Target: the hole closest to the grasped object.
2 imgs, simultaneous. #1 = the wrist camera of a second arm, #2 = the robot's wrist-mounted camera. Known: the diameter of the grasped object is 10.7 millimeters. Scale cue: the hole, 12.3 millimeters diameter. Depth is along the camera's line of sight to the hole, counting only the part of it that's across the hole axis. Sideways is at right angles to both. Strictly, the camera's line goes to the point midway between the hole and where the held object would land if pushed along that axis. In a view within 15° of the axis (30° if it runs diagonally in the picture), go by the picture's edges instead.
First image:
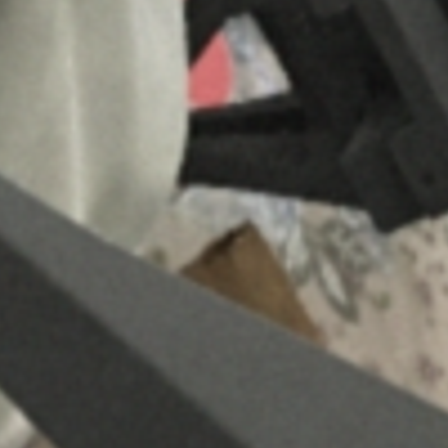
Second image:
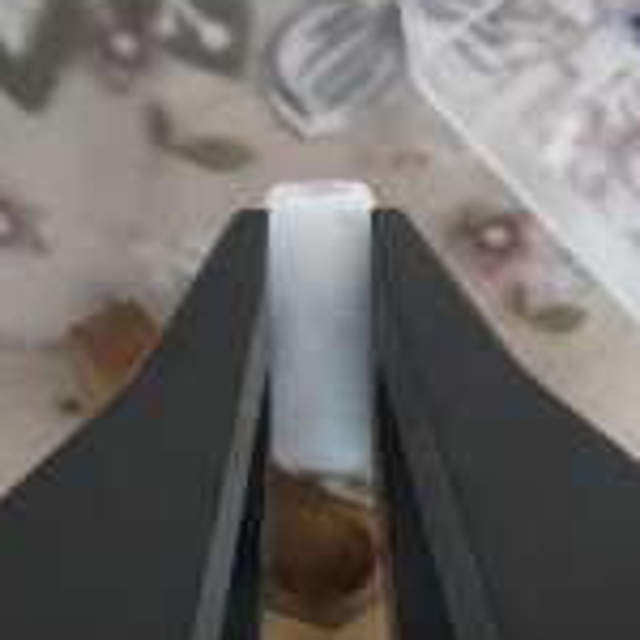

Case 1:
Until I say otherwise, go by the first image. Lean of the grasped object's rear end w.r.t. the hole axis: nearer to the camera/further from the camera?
further
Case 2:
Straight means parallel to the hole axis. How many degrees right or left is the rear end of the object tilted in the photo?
22° left.
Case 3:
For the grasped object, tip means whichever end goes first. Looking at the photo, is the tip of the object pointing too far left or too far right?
It's pointing too far right.
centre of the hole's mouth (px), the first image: (222, 244)
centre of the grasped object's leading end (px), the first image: (186, 188)
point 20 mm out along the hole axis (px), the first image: (180, 176)
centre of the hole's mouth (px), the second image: (321, 555)
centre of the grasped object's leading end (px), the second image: (321, 460)
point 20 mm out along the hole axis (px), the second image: (324, 442)
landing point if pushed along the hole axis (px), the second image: (318, 553)
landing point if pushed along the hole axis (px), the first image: (220, 245)
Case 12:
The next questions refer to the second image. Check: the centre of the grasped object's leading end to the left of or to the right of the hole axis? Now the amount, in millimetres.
left, 0.3 mm
